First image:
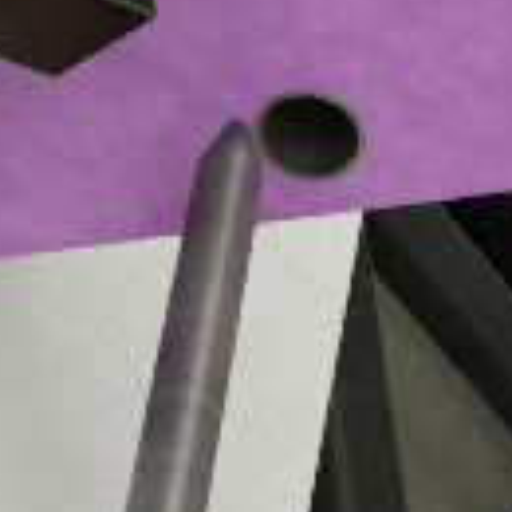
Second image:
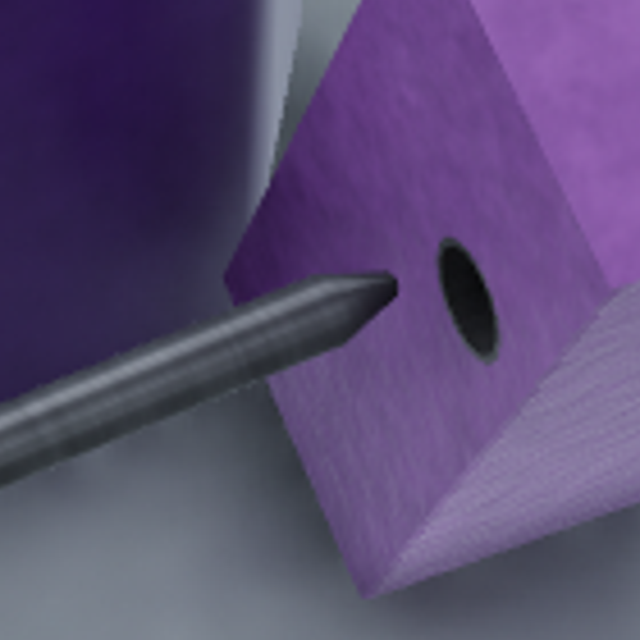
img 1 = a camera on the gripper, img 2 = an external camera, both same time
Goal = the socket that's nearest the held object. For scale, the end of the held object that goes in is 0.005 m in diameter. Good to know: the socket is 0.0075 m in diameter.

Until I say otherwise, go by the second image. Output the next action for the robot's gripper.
Tilt the held object's rear end 4° toward the top of the picture, pivoting on its leading end. Move the held object 2.6 mm toward the bottom of the picture and 5.0 mm toward the viewer. Then guide it straight in.
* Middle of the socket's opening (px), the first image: [309, 136]
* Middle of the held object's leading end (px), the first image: [238, 126]
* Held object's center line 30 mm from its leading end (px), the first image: [173, 469]
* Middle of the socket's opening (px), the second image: [468, 300]
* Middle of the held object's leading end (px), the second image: [395, 282]
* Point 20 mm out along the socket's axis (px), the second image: [186, 395]
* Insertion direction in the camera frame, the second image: [0.93, -0.27, 0.23]
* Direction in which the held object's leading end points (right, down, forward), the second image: [0.91, -0.33, 0.24]
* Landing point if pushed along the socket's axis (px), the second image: [429, 270]
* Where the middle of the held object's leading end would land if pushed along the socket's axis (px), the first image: [243, 103]
